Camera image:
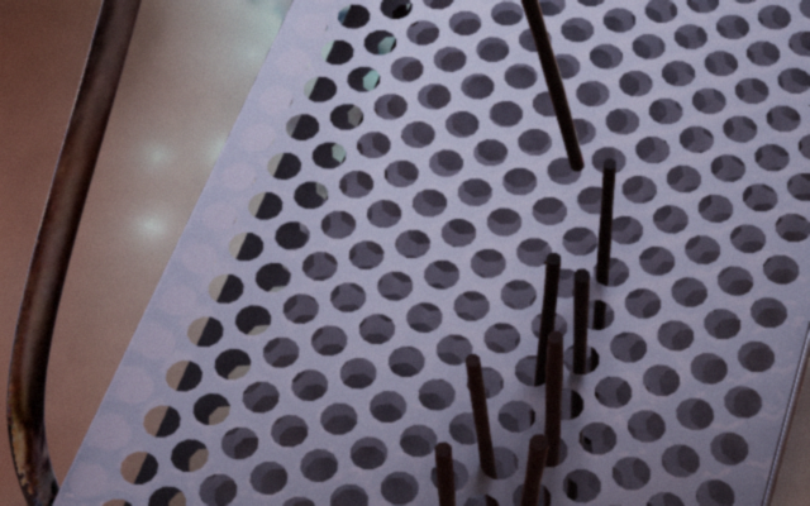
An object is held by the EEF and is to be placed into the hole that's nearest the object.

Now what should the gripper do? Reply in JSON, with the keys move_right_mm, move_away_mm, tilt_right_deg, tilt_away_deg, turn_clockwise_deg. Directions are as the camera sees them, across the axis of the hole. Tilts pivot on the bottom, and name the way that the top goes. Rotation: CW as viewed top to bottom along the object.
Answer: {"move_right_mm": -1.5, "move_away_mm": -0.5, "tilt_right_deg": 11, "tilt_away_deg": 5, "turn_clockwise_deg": 0}

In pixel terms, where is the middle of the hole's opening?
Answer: (564, 283)

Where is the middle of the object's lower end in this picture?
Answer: (577, 165)

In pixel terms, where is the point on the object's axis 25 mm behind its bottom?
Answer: (556, 100)

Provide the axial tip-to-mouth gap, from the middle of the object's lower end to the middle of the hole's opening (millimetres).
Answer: 44 mm

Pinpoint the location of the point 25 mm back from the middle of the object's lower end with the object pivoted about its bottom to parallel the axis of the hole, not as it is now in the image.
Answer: (581, 90)

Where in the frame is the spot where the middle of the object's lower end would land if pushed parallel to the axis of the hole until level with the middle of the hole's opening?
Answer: (571, 281)
